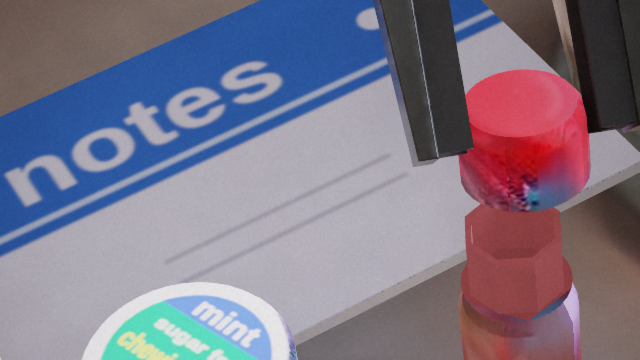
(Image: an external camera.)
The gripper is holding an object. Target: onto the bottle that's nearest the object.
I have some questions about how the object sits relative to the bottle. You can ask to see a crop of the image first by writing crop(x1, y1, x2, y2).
crop(340, 60, 640, 360)
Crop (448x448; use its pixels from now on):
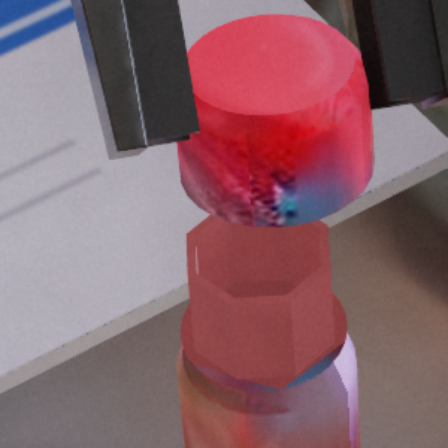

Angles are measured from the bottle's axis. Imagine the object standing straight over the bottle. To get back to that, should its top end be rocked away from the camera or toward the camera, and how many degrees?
Toward the camera, 7 degrees.

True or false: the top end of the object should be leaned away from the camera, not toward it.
False

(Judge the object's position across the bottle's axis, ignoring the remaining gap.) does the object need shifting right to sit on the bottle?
no

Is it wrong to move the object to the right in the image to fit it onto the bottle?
Yes

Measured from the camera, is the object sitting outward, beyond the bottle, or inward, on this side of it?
Inward
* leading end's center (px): (276, 168)
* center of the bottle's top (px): (257, 250)
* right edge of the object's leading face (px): (374, 161)
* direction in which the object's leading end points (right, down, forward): [0.12, 0.78, 0.61]
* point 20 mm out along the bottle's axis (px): (251, 159)
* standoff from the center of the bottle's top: 21.0 mm
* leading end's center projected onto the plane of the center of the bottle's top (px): (283, 264)
